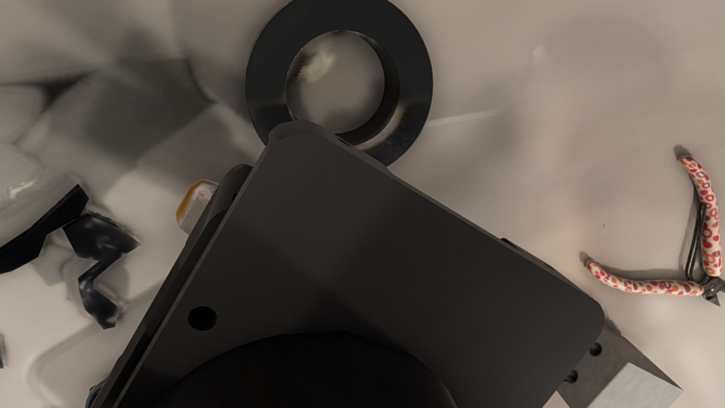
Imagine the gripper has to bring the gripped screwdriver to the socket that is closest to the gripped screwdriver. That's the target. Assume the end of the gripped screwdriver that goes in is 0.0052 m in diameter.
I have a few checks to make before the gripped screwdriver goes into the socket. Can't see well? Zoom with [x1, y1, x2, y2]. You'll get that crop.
[530, 308, 630, 408]
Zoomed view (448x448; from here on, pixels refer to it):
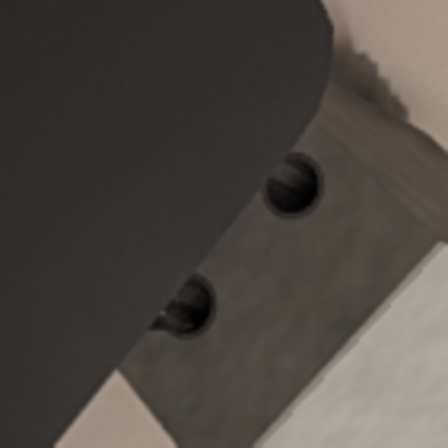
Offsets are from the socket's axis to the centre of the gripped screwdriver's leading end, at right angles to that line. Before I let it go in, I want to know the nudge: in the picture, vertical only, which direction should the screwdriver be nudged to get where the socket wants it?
Up
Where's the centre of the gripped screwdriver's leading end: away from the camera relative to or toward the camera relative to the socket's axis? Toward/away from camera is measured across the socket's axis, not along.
toward
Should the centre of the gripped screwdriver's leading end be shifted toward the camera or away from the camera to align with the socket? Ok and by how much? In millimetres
away, 3.2 mm
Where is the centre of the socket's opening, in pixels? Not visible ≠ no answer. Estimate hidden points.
(187, 305)
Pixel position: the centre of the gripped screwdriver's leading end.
(187, 323)
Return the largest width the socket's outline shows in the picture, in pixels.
56 px
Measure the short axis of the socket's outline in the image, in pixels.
48 px
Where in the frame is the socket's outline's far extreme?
(164, 295)
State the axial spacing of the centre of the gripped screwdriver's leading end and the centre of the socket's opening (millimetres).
3.0 mm
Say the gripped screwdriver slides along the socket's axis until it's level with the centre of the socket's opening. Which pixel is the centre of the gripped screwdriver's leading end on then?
(205, 331)
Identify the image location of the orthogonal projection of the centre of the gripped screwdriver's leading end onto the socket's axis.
(169, 297)
